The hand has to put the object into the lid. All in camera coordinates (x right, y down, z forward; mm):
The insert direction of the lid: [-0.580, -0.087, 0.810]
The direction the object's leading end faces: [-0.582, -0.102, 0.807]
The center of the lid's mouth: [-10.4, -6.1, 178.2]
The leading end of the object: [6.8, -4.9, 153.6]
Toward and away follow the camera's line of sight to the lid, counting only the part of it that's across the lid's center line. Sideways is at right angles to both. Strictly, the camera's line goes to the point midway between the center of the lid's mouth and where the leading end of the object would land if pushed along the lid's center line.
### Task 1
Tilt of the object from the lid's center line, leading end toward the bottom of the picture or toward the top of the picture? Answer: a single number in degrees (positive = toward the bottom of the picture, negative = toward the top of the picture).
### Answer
-1

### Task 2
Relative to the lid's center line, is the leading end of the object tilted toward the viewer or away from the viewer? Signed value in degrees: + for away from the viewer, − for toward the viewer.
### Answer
0

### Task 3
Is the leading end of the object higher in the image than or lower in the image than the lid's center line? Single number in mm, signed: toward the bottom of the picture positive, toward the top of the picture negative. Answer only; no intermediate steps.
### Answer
-1.4
